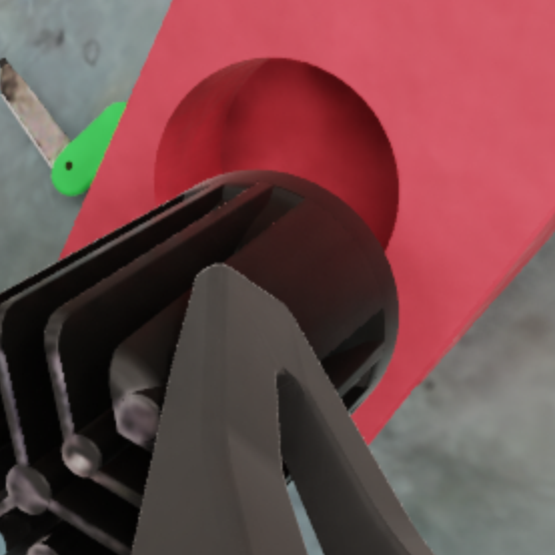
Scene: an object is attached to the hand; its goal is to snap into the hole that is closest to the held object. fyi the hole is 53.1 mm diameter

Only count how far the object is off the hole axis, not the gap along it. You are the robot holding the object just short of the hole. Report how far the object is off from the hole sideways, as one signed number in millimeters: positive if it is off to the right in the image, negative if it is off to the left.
+11.5 mm
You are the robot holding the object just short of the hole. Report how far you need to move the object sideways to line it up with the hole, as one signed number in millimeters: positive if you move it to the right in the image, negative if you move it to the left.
-11.5 mm
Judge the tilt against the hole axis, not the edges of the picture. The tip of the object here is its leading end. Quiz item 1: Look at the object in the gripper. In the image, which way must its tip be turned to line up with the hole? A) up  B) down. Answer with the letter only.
A
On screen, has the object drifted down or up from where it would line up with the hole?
Down
